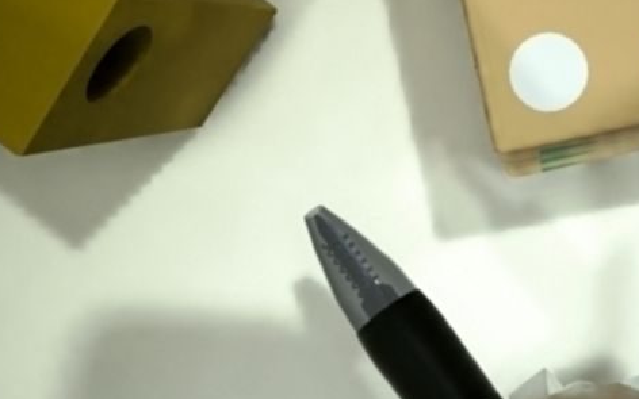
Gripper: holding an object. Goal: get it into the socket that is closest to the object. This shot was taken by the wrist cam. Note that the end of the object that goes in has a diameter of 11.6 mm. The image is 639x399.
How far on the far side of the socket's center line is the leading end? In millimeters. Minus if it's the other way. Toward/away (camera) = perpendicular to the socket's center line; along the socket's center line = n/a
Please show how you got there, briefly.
Leading end at (313, 212), socket at (119, 65)
Gap along the axis ≈ 34.1 mm
Pushed straight in, it lands at (121, 65)
Its miss has a component of 1.1 px away from the camera
Scale that way ≈ 2.64 px/mm
Offset = 1.1 / 2.64 = 0.4 mm
Answer: 0.4
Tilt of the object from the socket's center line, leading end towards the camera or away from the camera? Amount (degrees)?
away, 5°
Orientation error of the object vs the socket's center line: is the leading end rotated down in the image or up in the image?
up
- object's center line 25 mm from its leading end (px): (419, 354)
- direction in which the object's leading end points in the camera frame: [-0.60, -0.79, 0.12]
